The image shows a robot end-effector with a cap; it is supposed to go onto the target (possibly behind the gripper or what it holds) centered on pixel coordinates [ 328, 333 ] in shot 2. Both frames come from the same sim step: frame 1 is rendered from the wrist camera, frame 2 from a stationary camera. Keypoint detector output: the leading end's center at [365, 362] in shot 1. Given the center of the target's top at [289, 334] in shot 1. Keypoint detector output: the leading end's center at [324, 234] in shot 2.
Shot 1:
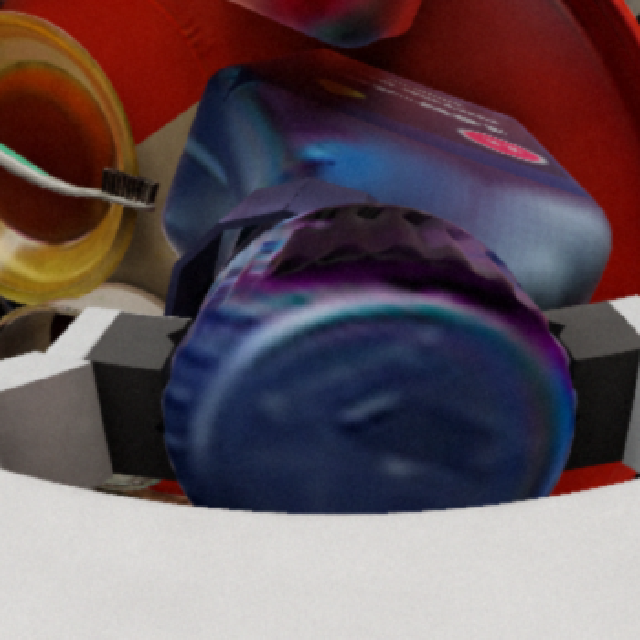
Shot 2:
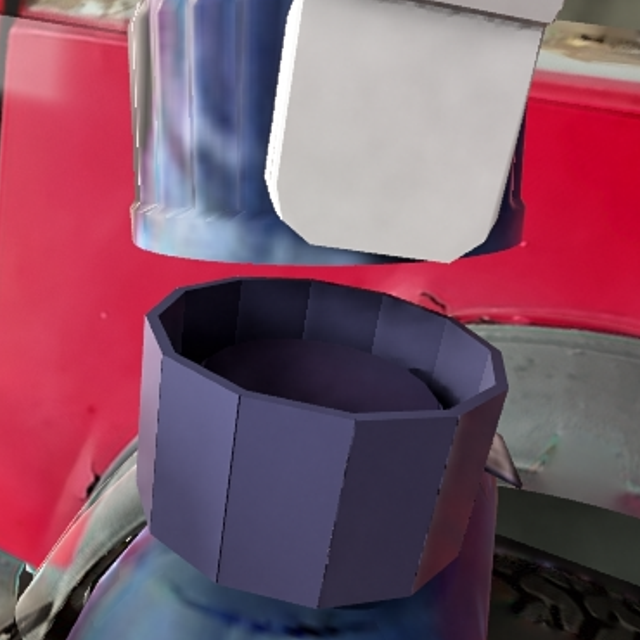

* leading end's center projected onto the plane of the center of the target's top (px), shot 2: [314, 297]
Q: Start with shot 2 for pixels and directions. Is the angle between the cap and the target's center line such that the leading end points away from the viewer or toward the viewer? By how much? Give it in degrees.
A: toward, 6°
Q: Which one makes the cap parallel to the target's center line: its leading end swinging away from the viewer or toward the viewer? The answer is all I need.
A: away
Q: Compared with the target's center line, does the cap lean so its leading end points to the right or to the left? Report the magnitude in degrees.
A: right, 9°
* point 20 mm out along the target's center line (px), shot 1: [257, 397]
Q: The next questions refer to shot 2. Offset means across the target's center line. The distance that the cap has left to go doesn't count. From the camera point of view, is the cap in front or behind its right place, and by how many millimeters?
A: Behind, 12.6 mm
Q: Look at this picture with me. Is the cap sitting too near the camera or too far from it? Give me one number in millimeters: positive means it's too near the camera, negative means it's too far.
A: -12.6 mm
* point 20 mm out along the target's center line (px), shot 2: [359, 159]
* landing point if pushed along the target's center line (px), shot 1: [370, 336]
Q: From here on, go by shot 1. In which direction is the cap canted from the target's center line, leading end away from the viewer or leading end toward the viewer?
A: away
